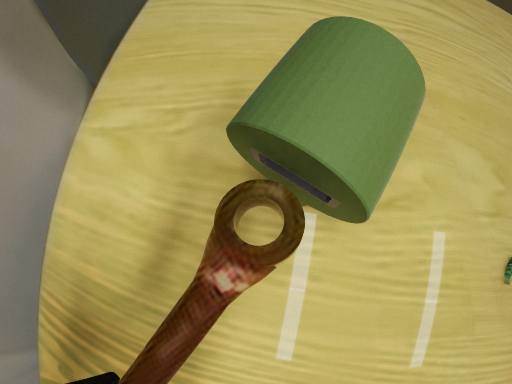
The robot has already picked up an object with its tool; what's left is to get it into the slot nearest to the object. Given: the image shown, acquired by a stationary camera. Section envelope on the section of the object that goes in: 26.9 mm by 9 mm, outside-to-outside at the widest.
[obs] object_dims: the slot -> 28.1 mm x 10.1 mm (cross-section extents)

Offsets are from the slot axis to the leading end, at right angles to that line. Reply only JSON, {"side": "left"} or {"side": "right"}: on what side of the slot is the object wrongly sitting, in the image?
{"side": "left"}
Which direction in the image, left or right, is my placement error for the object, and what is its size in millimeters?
Left, 1 mm
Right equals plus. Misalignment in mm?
-1 mm
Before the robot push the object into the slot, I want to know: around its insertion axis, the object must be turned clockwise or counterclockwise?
Clockwise
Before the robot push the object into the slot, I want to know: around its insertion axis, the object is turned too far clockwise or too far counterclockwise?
Too far counterclockwise
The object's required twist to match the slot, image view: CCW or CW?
CW
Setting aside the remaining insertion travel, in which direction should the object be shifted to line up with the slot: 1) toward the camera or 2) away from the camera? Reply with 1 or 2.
2
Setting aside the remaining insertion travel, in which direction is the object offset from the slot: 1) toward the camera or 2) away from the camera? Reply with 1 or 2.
1
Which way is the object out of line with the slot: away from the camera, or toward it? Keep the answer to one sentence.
It is out of line toward the camera.
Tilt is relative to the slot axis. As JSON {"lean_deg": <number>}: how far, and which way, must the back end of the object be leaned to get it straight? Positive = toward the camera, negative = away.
{"lean_deg": -8.2}
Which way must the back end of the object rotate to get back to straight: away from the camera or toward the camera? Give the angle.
Away from the camera, 8.2°
